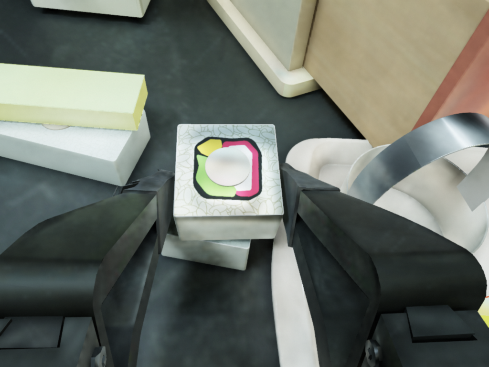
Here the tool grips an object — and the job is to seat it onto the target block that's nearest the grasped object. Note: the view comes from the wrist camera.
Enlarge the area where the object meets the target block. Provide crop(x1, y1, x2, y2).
crop(90, 70, 350, 330)
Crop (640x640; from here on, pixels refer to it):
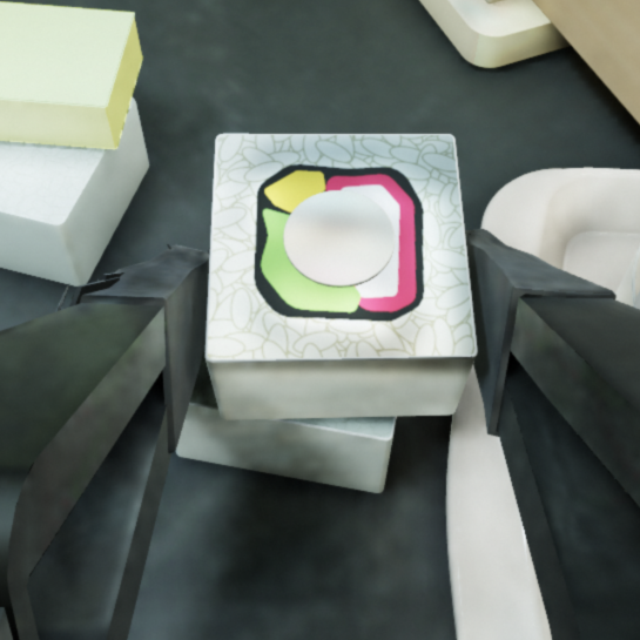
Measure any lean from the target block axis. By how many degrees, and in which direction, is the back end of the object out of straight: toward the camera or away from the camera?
6°, toward the camera
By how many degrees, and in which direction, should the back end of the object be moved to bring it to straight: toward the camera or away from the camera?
6°, away from the camera
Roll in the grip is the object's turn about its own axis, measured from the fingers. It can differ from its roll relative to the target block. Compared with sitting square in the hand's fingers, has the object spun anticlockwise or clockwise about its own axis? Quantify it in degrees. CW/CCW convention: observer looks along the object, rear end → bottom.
Anticlockwise, 1°
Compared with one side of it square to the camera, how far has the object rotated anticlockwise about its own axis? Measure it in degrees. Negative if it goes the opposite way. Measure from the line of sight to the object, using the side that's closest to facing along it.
+3
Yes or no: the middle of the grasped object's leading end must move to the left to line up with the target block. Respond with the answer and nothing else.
Yes
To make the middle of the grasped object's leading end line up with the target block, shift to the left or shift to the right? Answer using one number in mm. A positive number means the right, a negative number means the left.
-6.2
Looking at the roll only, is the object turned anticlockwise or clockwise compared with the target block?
Anticlockwise
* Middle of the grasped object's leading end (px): [336, 311]
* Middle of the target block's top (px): [299, 320]
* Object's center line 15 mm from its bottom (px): [338, 266]
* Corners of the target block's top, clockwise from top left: [218, 217], [425, 253], [393, 440], [155, 397]
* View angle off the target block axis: 32°
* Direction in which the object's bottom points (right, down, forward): [-0.06, 0.48, 0.88]
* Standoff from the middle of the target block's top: 3.5 mm
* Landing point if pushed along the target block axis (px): [335, 322]
